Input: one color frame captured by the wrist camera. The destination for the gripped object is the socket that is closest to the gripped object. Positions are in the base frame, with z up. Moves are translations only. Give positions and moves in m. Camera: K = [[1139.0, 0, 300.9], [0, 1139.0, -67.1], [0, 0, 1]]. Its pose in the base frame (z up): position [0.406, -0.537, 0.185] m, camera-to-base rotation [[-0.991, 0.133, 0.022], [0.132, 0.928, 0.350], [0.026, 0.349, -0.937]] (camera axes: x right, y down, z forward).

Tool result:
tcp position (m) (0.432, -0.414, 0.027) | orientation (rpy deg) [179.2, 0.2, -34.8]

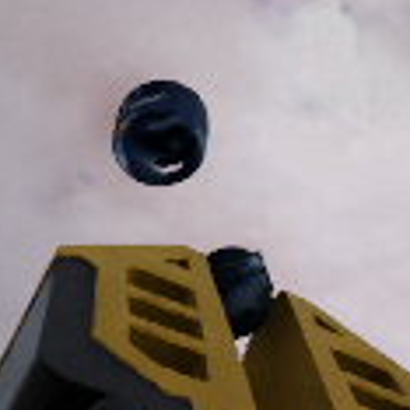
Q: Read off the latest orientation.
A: [179.2, 0.2, -34.8]

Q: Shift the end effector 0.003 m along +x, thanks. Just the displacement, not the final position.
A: (0.003, 0.000, 0.000)

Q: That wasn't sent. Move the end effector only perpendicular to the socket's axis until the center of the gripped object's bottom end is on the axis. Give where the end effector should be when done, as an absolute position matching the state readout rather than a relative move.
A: (0.442, -0.435, 0.027)
